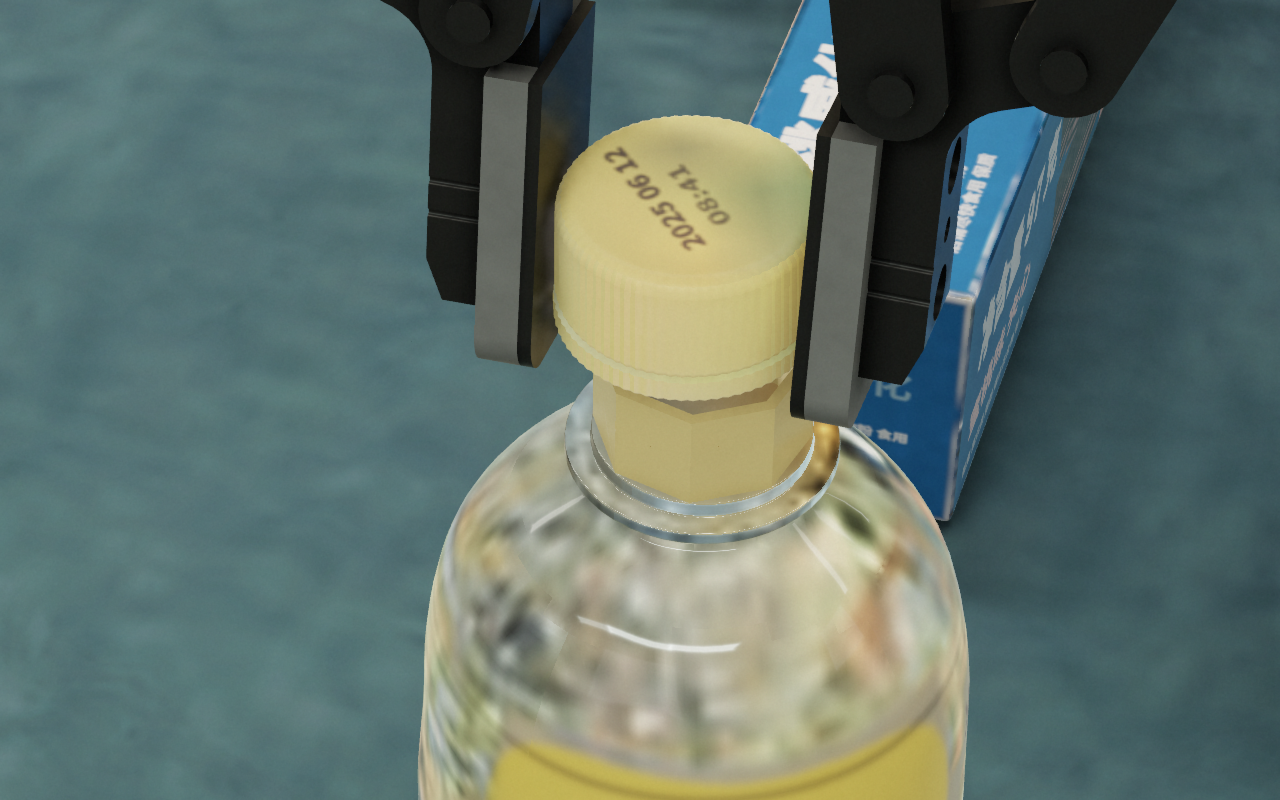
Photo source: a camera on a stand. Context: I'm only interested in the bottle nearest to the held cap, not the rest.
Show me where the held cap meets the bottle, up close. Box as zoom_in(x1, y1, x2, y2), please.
zoom_in(460, 120, 880, 540)
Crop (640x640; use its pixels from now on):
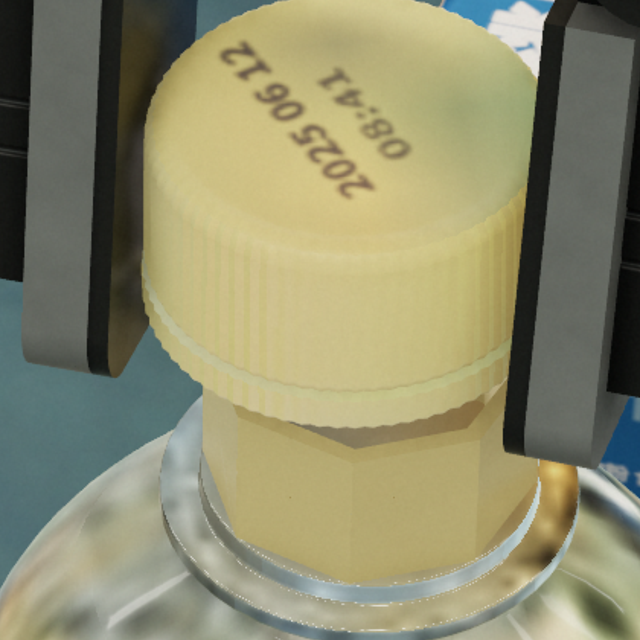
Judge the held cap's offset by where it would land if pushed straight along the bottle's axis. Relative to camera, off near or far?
Near
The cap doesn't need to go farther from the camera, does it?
Yes, it does.
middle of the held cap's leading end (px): (349, 286)
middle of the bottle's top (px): (372, 344)
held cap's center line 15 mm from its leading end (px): (350, 135)
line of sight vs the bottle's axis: 47°
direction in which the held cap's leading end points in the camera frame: [0.00, 0.72, 0.69]
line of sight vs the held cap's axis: 47°
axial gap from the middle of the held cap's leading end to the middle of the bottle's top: 7.2 mm
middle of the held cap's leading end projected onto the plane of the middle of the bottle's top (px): (347, 357)
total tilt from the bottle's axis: 1°
